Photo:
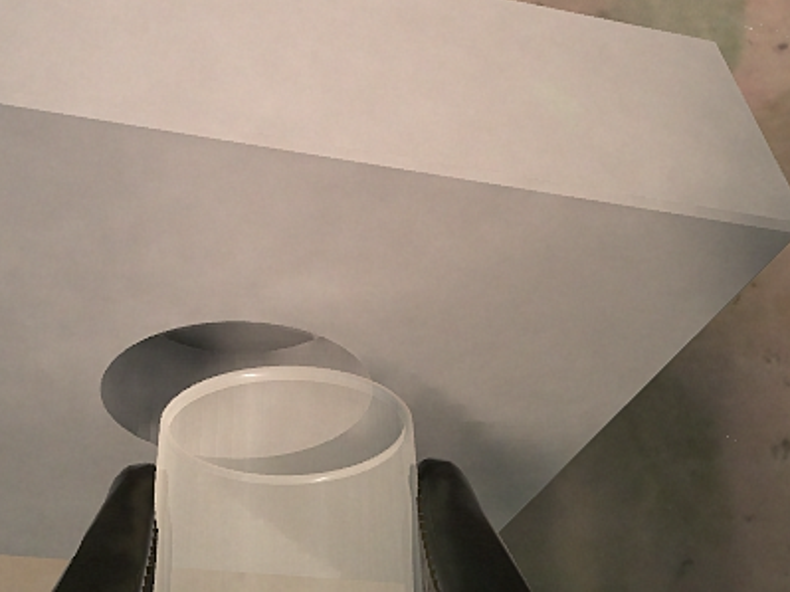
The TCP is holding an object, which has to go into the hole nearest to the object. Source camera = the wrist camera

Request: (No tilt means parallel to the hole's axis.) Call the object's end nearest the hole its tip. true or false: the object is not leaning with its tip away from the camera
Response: true
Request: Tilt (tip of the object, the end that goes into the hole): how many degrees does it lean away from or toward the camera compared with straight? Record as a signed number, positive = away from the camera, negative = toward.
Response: -2°
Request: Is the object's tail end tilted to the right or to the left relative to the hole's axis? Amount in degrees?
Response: 1 deg left
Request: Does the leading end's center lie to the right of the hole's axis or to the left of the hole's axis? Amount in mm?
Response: 5.1 mm right
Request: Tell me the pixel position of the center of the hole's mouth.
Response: [237, 396]
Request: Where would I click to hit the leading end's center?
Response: [286, 426]
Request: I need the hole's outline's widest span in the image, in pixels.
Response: 273
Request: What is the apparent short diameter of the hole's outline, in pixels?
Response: 136
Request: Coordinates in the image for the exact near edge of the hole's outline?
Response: [235, 321]
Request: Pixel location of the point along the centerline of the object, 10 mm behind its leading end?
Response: [286, 527]
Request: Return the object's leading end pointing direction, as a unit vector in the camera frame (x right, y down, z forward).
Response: [-0.01, -0.73, 0.69]
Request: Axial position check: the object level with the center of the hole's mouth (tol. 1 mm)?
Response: No
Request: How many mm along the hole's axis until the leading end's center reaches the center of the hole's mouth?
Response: 3.7 mm
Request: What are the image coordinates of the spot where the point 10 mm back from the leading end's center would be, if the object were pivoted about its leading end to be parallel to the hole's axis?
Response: [287, 525]
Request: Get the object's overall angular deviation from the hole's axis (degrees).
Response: 2
